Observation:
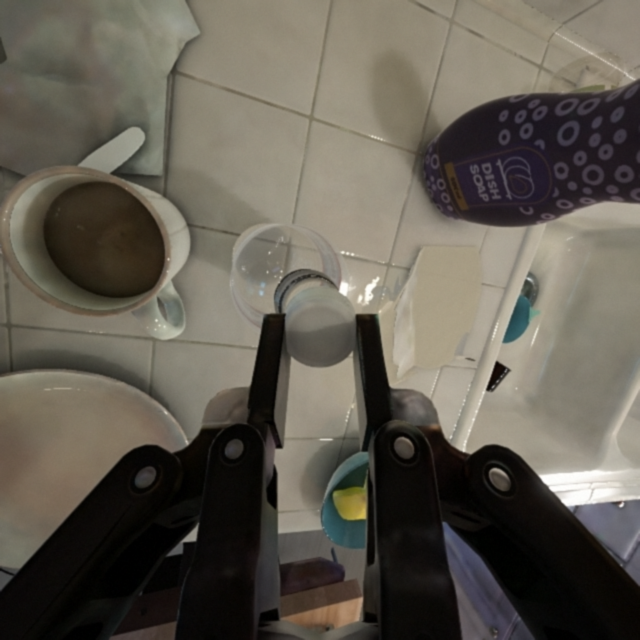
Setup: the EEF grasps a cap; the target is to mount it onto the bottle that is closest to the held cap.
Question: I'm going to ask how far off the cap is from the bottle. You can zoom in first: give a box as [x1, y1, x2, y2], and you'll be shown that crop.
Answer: [240, 260, 390, 410]
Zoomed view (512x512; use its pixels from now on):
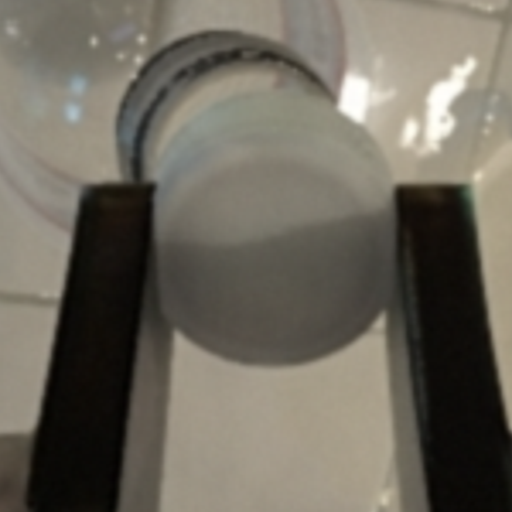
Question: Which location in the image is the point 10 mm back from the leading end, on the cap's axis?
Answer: (272, 246)
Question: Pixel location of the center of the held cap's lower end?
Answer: (272, 205)
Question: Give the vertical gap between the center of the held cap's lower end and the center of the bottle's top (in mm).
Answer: 7.6
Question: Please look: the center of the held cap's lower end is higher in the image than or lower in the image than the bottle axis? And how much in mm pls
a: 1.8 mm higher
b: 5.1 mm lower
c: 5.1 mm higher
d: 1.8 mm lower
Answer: d
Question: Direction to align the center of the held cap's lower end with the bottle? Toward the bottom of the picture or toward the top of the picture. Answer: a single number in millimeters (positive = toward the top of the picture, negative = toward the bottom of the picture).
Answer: 1.8
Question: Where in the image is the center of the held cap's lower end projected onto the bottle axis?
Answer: (269, 189)
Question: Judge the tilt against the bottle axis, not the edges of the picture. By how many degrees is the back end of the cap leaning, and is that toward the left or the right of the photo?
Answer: 15°, toward the left.
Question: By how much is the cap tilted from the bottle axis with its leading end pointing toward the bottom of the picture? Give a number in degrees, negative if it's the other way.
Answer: -5
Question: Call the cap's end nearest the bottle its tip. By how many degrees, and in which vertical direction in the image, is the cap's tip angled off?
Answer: 5° up
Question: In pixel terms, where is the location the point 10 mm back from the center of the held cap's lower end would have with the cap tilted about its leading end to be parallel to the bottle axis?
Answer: (299, 236)
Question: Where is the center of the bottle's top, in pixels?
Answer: (252, 170)
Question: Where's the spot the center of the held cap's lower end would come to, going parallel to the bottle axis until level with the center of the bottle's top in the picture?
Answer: (254, 185)
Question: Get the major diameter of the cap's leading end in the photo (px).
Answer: 245
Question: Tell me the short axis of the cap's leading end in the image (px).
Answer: 224
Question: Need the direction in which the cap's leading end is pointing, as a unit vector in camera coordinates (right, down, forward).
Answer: [0.00, -0.39, 0.92]
